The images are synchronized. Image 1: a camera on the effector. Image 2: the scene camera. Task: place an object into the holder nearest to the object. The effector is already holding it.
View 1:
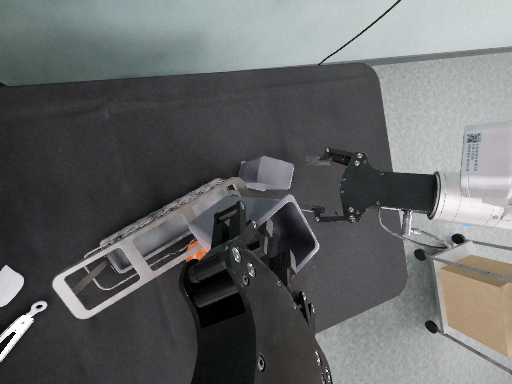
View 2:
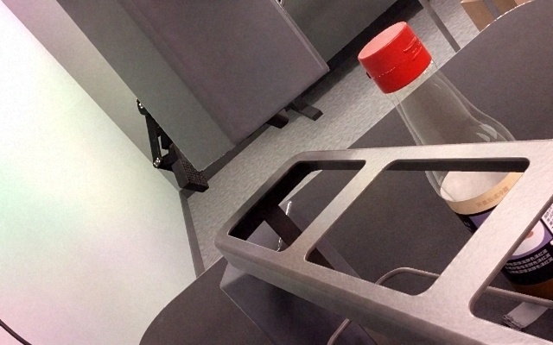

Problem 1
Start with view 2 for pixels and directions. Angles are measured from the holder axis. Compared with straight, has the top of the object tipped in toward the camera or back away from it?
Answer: It has tipped 11 degrees back away from the camera.
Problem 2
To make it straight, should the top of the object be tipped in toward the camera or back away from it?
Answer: It should be tipped 11 degrees in toward the camera.
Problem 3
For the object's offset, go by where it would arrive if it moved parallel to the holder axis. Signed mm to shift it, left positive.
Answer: 10 mm
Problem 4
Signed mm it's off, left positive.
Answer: -10 mm
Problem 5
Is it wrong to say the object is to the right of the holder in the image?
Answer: No
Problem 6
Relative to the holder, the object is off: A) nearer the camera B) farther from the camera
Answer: A
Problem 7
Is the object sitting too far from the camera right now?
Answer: No
